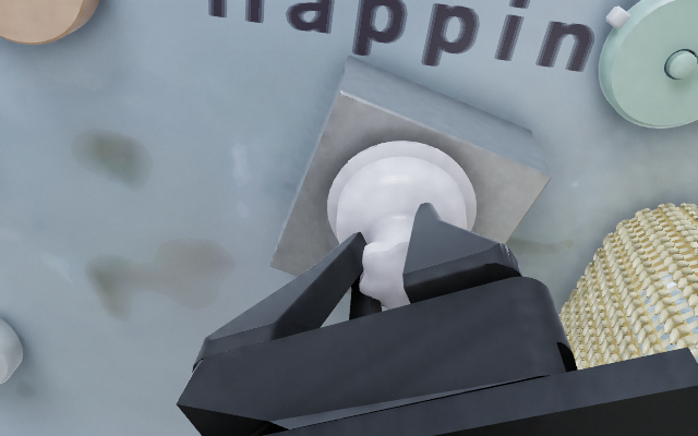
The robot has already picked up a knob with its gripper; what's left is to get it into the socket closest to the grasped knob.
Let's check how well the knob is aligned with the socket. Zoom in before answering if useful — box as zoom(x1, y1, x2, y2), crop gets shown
zoom(190, 66, 560, 436)
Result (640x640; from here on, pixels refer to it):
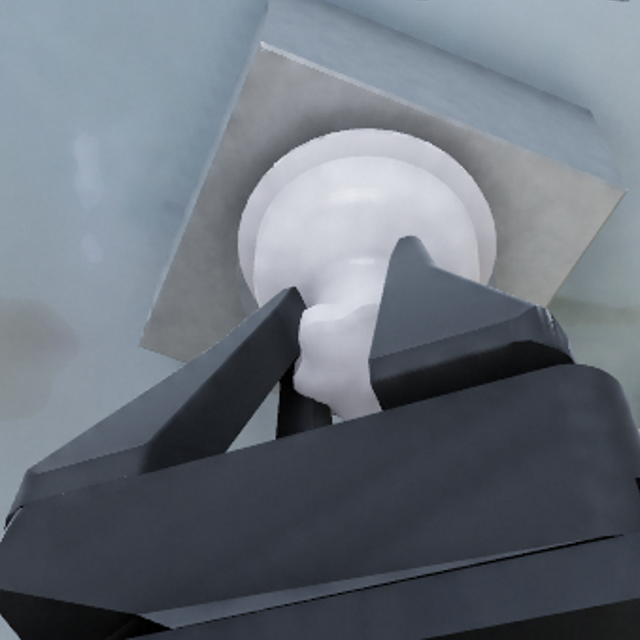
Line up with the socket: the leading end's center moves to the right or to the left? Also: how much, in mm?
0.1 mm left
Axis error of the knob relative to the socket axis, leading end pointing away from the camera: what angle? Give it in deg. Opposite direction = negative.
1.6
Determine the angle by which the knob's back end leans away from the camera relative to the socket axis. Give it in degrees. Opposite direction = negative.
-1.6
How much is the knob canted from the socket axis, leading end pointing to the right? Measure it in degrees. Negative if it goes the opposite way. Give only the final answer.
0.4
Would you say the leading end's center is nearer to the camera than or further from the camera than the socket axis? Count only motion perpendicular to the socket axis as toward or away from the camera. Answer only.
nearer
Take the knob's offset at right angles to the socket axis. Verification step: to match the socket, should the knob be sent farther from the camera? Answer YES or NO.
YES
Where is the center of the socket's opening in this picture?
(365, 281)
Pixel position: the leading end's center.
(365, 243)
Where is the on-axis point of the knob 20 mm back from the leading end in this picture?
(365, 296)
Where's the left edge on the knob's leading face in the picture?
(240, 244)
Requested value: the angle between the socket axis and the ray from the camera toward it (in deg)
34.1
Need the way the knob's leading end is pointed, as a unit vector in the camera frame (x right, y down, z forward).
[0.08, -0.52, 0.85]
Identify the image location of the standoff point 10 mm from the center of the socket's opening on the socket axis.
(365, 308)
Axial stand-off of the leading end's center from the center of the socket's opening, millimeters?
5.2 mm
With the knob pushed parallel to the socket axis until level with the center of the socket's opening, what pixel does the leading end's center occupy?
(365, 231)
